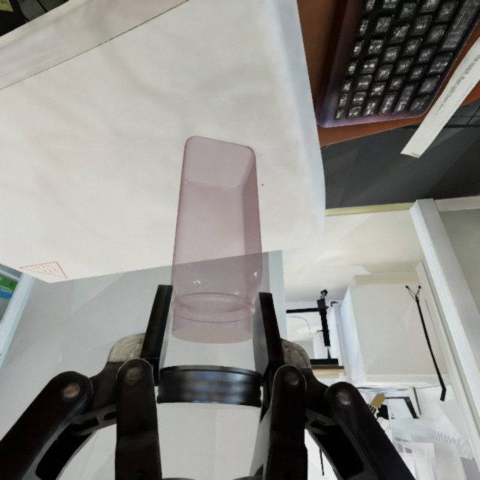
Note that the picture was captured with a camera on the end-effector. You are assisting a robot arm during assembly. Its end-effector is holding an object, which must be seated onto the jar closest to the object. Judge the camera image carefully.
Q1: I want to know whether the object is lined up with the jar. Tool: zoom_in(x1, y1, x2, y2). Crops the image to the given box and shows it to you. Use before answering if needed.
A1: zoom_in(140, 290, 320, 470)
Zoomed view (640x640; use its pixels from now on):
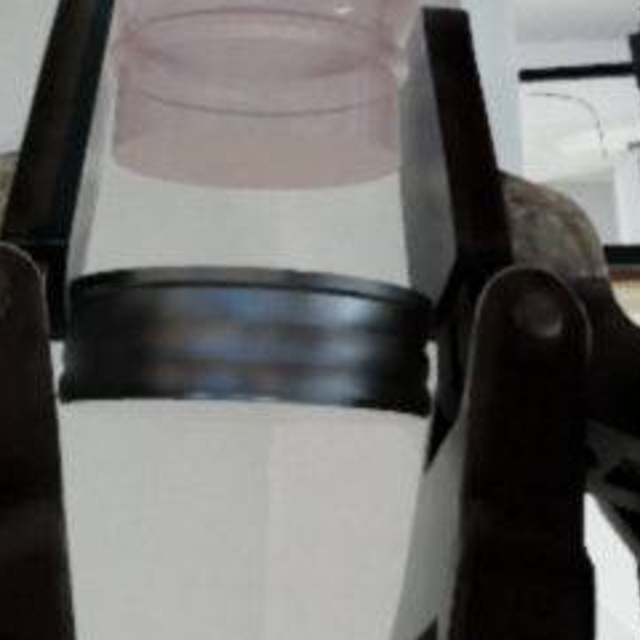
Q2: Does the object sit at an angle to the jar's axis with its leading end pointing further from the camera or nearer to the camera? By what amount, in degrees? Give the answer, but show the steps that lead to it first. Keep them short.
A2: If it were straight, the object would be seen about 85° from end-on
It's seen about 82° from end-on
Its back end leans 85 - 82 = 3° nearer to the camera, so its leading end points further from the camera
=> 3 degrees further
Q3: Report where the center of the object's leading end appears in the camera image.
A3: (250, 299)
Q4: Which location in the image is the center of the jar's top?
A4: (258, 163)
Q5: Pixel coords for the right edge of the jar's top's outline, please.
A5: (403, 168)
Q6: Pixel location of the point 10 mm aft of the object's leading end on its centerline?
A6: (242, 394)
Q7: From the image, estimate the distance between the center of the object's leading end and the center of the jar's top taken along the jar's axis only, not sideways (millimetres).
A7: 15.9
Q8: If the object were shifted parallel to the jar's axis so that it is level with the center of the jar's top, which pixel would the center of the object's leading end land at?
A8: (258, 162)
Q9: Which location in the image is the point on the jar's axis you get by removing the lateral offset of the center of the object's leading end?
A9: (249, 299)
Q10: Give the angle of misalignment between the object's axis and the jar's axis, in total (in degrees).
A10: 3
